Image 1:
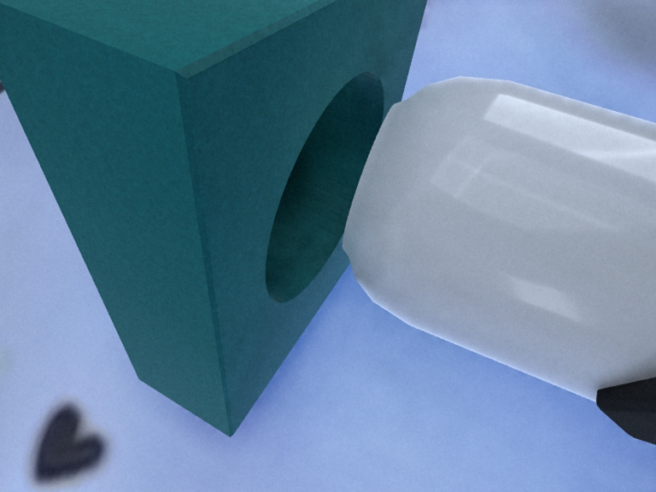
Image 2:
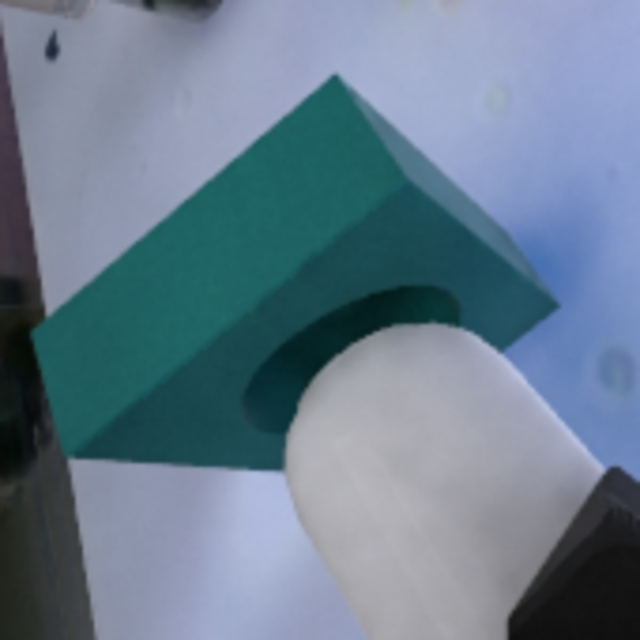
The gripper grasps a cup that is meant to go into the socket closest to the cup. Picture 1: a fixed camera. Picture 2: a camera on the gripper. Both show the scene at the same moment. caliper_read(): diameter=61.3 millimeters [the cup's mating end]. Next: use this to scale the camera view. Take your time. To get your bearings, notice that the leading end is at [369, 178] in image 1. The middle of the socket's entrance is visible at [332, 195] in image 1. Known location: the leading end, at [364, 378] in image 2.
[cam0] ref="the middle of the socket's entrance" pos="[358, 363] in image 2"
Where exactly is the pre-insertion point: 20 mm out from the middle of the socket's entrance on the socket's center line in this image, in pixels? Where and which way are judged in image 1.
[400, 224]

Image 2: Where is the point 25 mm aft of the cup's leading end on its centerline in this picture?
[420, 454]

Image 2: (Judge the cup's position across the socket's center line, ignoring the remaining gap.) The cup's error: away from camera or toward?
Toward the camera.

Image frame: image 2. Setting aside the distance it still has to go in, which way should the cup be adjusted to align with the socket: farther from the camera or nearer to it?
Farther

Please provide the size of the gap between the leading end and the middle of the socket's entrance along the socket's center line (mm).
8

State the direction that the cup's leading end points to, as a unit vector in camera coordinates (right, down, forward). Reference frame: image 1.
[-0.92, -0.35, 0.14]

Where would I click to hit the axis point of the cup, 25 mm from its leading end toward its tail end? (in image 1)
[465, 212]

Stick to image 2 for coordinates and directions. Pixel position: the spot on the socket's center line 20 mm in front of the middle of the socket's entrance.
[391, 425]

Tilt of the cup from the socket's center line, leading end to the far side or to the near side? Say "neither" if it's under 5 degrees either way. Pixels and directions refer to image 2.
neither

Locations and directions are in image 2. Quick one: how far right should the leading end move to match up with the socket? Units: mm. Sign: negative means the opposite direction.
0

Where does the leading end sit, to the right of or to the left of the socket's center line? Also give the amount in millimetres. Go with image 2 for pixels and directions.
0 mm

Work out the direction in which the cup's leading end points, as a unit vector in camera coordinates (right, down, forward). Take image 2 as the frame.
[-0.61, -0.64, 0.47]

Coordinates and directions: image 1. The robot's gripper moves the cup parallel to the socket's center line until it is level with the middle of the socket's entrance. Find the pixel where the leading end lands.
[340, 166]

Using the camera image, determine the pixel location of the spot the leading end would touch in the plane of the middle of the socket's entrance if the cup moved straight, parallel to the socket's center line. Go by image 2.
[351, 352]

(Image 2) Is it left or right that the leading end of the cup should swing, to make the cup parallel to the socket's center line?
Right

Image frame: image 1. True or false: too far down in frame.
False

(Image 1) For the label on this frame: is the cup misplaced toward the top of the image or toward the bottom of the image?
Top
